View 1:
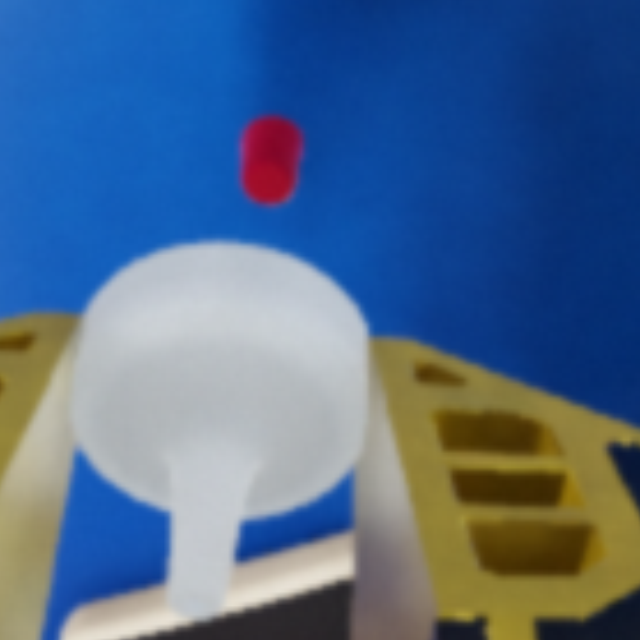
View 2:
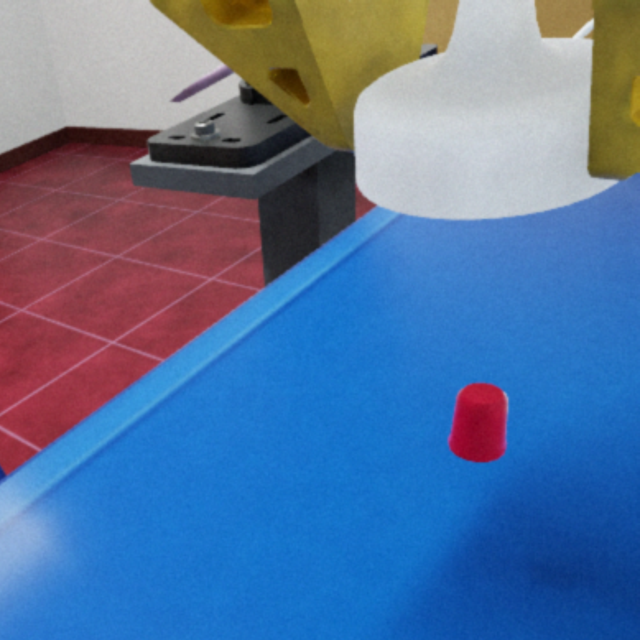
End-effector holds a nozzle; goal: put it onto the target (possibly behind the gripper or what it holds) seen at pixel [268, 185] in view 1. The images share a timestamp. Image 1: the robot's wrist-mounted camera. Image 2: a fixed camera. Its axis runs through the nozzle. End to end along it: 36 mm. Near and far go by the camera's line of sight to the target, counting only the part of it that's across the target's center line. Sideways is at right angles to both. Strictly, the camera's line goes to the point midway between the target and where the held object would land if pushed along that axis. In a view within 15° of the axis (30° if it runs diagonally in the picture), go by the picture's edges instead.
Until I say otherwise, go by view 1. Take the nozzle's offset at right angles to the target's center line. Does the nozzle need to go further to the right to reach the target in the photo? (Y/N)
Y
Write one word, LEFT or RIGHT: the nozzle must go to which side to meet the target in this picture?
RIGHT
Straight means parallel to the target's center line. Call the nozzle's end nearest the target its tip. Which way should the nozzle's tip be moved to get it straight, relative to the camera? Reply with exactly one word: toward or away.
away
